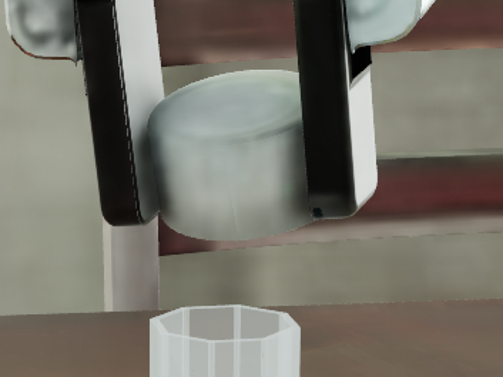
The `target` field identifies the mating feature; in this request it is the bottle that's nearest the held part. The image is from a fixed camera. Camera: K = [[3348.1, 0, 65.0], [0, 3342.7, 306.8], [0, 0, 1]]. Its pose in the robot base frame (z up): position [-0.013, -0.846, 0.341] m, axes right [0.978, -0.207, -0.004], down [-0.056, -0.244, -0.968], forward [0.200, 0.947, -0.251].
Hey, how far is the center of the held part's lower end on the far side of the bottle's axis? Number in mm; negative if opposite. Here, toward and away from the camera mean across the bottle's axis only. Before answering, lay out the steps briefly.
Lower end at [253, 199], bottle at [224, 323]
Gap along the axis ≈ 21.2 mm
Pushed straight on, it lands at [251, 327]
Its miss has a component of 4.3 px to the near side
Scale that way ≈ 1.58 px/mm
Offset = 4.3 / 1.58 = 2.7 mm
=> -2.7
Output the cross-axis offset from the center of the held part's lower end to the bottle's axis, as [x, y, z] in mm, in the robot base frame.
[-3.5, 3.7, 0.0]
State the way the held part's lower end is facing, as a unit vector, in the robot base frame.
[0.20, 0.16, -0.97]
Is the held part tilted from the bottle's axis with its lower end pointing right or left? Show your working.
Lower end at [253, 199]
10 mm back along its center line: [243, 143]
If it were straight, that would be at [253, 138]
The difference has a component of 9.7 px left
At about 6.31 px/mm, that's 9.7 / 6.31 = 1.5 mm
Its top leans asin(1.5 / 10) = 9° that way, so its lower end points right
=> right
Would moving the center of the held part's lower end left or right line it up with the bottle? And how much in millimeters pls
4.4 mm left
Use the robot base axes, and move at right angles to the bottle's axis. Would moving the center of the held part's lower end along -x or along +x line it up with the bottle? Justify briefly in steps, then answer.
Move right ≈ -4.4 mm, along [0.97, -0.26, 0.00]
Move to the far side ≈ 2.7 mm, along [0.26, 0.97, 0.00]
x: -4.4 × 0.97 + 2.7 × 0.26 = -3.6 mm
=> -x
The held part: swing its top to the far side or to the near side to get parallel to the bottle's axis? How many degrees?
12° to the far side
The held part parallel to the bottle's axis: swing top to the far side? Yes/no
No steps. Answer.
yes
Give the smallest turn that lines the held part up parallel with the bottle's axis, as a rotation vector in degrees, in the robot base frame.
[-10, 12, 0]
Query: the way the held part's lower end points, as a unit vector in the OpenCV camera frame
[0.17, 0.88, 0.44]
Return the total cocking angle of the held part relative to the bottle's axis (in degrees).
15
